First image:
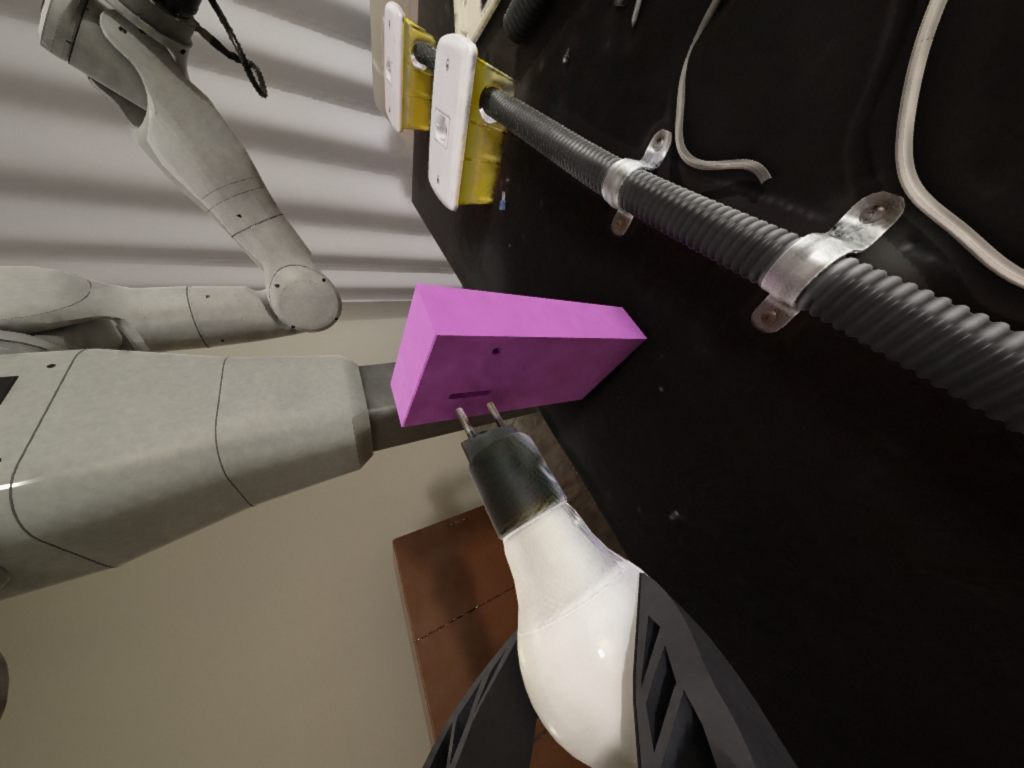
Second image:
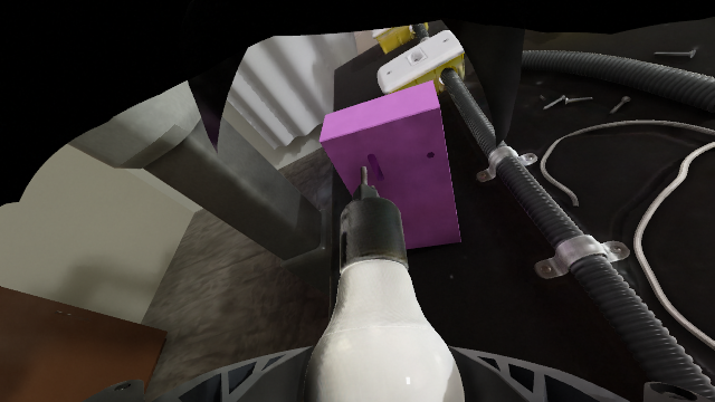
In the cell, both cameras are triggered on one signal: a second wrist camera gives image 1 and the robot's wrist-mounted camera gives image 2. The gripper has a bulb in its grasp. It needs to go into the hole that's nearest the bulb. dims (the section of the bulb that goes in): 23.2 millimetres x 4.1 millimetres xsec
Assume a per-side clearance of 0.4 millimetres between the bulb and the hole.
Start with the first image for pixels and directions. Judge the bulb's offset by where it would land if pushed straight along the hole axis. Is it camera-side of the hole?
No.
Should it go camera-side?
Yes.
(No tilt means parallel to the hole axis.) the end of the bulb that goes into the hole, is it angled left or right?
left
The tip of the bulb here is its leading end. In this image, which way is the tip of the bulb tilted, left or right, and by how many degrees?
Left, 5 degrees
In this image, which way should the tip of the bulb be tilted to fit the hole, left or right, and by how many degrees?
Right, 5 degrees
